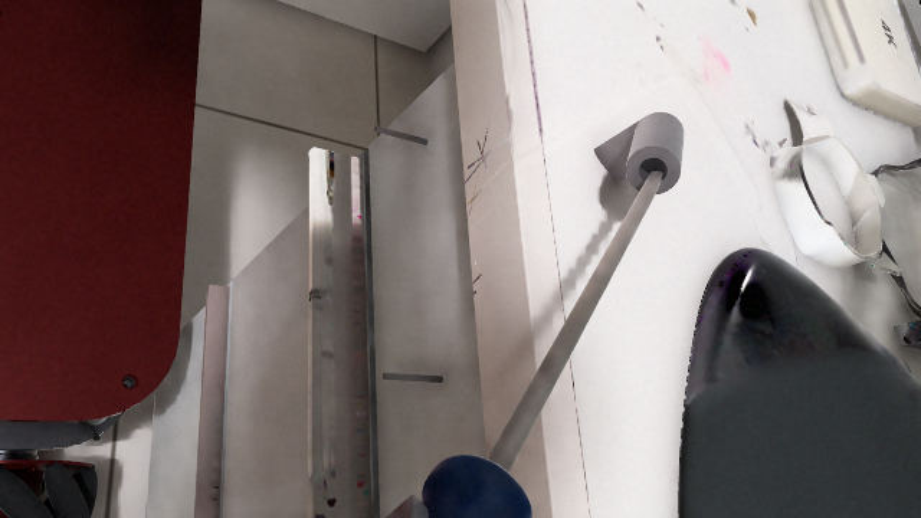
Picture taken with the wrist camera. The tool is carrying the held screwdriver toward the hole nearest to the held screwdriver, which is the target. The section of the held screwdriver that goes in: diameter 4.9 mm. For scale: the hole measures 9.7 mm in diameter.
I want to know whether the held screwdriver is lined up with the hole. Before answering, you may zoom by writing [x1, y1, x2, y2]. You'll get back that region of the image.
[560, 90, 710, 240]
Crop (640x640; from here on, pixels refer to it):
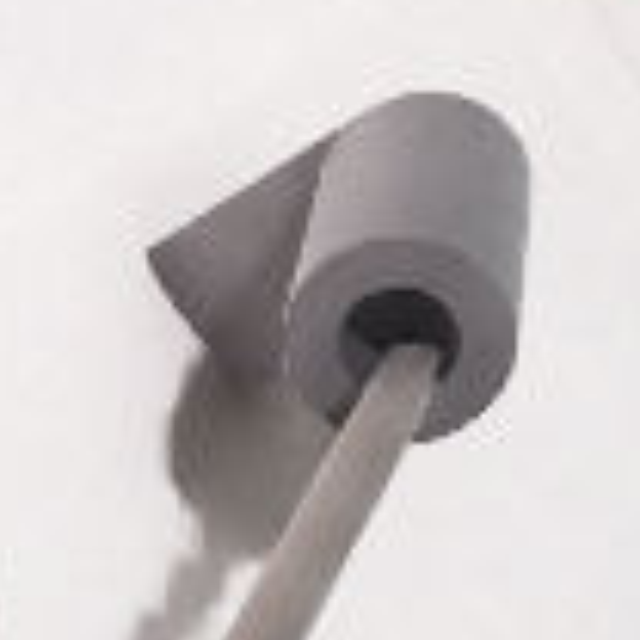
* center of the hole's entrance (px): [398, 343]
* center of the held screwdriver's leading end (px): [424, 347]
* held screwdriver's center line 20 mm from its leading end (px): [365, 456]
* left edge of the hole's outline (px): [336, 335]
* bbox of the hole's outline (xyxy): [336, 287, 460, 397]
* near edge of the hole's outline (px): [407, 287]
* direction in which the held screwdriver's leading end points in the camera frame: [0.43, -0.50, 0.75]
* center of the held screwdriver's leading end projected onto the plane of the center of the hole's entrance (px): [427, 333]
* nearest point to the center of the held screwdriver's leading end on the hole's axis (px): [395, 357]
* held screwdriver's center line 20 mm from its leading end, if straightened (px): [408, 453]

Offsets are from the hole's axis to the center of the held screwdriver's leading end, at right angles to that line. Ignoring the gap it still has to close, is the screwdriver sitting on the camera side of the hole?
Yes

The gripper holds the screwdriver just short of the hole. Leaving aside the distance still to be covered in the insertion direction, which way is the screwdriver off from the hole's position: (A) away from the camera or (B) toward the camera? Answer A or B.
B

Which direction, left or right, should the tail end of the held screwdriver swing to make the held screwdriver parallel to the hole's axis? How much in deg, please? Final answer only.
8.6 degrees right
